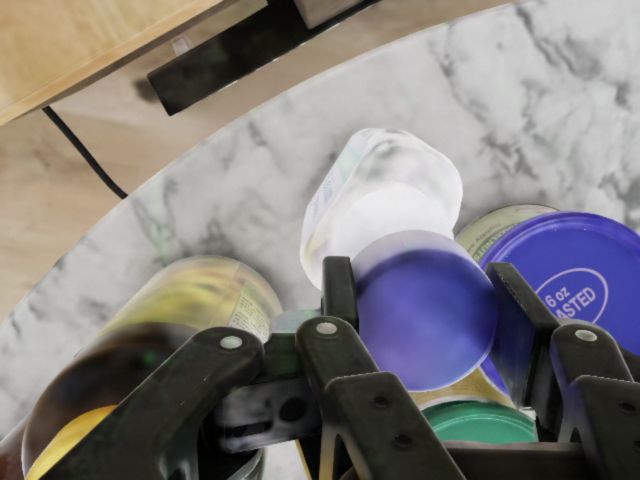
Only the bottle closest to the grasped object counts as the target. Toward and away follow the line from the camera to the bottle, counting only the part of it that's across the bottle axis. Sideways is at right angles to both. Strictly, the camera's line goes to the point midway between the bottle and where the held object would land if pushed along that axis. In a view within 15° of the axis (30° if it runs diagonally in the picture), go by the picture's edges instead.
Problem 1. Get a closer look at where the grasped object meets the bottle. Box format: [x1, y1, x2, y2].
[290, 90, 560, 360]
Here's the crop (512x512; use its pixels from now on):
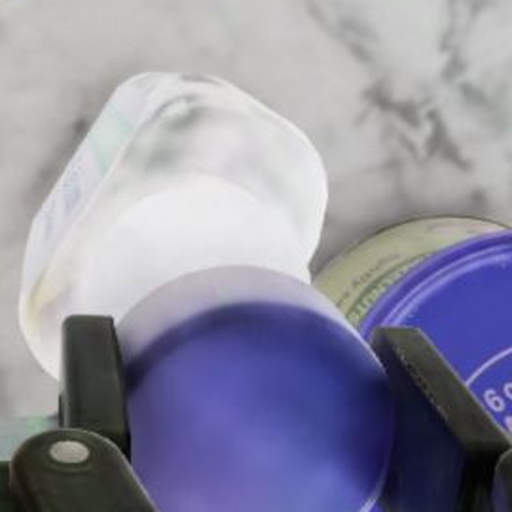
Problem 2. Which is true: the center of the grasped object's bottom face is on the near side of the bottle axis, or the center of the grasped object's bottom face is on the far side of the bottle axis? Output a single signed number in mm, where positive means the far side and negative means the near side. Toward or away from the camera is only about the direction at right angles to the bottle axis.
+10.1
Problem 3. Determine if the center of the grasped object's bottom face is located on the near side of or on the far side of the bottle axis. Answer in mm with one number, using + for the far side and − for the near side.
+10.1
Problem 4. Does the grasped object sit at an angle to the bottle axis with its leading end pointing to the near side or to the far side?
Near side
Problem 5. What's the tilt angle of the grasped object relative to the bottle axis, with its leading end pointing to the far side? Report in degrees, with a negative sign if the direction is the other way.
-7
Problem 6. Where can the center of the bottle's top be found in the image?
(196, 299)
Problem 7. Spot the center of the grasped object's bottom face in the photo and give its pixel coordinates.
(227, 393)
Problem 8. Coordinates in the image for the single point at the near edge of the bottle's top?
(144, 197)
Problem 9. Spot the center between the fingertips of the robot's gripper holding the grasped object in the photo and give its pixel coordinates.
(231, 378)
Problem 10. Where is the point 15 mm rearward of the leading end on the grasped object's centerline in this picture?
(248, 438)
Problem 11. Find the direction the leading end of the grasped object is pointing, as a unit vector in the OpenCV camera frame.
[-0.05, -0.31, 0.95]
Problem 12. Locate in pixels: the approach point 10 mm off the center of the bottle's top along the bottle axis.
(204, 313)
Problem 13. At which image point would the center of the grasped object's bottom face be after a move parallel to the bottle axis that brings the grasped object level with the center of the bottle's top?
(211, 360)
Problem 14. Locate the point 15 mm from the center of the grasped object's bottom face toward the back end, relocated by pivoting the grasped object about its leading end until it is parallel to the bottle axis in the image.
(243, 426)
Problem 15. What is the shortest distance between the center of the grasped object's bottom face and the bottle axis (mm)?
10.4 mm
